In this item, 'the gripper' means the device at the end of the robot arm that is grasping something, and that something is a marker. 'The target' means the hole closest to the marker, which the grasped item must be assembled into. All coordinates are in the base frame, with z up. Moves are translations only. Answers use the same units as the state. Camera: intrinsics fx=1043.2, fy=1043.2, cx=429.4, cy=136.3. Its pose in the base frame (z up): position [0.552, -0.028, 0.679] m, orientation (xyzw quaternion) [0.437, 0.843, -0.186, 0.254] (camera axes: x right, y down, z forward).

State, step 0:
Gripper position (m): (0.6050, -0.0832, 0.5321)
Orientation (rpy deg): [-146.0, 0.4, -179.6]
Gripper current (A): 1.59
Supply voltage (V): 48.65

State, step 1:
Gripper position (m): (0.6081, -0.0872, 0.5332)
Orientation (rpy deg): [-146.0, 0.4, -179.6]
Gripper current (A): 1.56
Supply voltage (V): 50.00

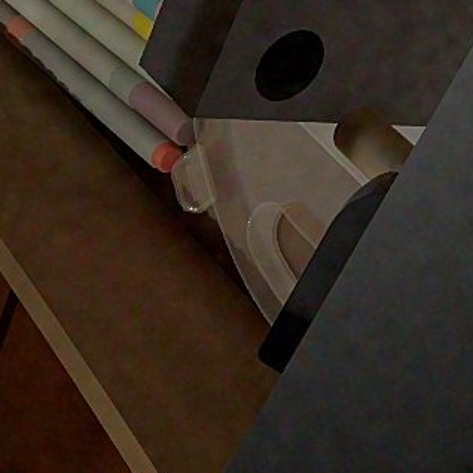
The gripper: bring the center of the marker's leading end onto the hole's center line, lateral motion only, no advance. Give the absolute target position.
(0.6040, -0.0872, 0.5421)
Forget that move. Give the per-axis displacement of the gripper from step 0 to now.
(0.0031, -0.0040, 0.0011)
